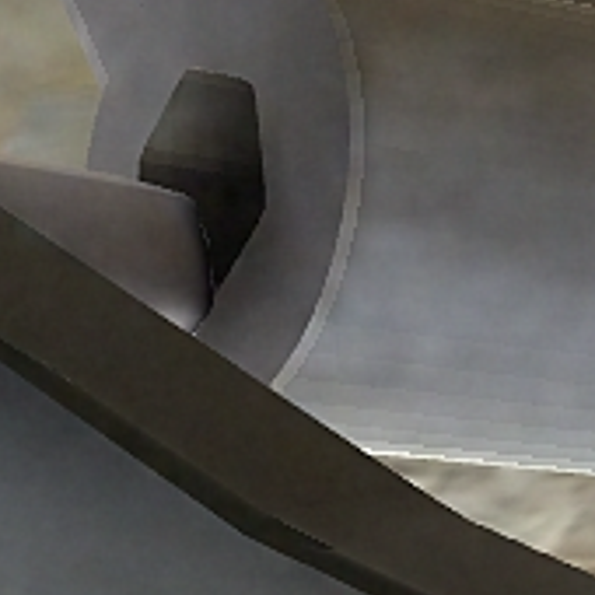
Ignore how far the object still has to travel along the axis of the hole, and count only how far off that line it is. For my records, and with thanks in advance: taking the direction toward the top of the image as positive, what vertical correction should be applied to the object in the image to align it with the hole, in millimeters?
+5 mm
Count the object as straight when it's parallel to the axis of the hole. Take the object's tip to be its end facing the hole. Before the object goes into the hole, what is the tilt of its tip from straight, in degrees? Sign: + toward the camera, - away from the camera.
-23.0°
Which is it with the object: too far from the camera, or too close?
Too close to the camera, 2 mm.
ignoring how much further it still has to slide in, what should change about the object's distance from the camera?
make it farther
